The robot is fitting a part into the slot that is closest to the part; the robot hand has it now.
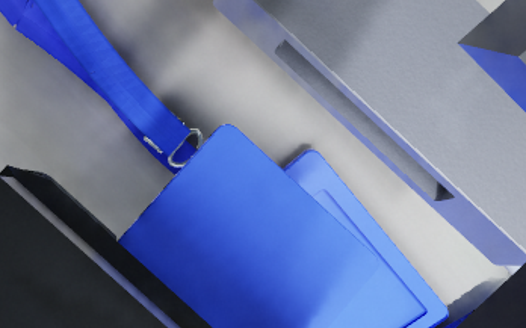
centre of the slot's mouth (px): [362, 123]
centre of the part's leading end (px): [304, 191]
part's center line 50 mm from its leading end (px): [201, 308]
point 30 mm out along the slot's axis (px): [301, 191]
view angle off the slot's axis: 62°
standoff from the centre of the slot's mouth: 30.2 mm
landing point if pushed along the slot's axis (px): [365, 122]
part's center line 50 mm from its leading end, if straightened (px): [201, 307]
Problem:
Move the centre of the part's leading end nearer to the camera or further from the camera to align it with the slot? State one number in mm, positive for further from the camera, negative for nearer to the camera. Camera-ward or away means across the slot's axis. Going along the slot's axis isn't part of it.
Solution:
1.6
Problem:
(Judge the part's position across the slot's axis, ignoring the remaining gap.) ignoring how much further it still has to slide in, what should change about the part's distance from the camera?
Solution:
make it farther
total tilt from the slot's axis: 0°
